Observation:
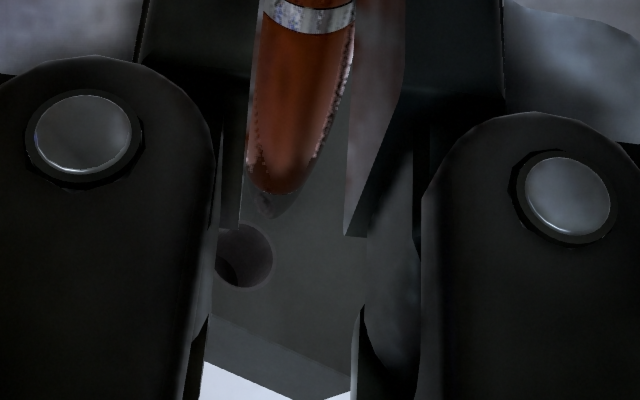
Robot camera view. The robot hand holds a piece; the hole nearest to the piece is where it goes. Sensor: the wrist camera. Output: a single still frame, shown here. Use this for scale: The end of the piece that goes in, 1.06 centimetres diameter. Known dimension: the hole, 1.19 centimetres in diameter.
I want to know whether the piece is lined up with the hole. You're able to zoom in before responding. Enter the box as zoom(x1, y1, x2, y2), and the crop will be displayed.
zoom(130, 60, 390, 320)
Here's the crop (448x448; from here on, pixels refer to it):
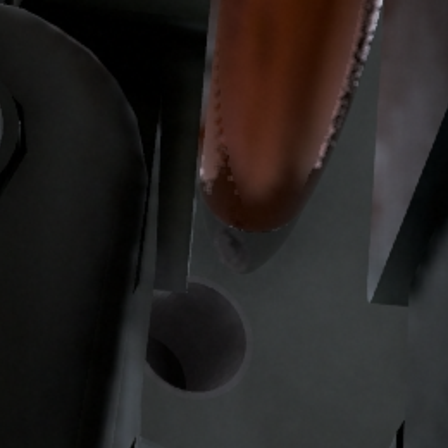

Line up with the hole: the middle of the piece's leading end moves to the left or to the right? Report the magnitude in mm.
Left, 1.3 mm

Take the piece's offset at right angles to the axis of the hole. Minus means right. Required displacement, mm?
1.3 mm

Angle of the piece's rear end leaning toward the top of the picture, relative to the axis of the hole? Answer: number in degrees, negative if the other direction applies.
3

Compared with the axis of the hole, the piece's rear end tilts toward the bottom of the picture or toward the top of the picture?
Up

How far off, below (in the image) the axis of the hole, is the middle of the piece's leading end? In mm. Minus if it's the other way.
-5.5

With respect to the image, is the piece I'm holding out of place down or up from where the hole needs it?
up

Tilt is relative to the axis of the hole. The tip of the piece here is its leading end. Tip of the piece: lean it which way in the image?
Left
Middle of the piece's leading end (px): [240, 258]
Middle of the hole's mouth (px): [193, 336]
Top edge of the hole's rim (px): [195, 282]
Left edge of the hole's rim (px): [137, 326]
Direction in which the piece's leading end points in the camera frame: [-0.15, 0.46, 0.88]
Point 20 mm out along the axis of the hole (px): [276, 267]
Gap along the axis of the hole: 8.6 mm
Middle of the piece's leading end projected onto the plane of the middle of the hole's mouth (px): [207, 288]
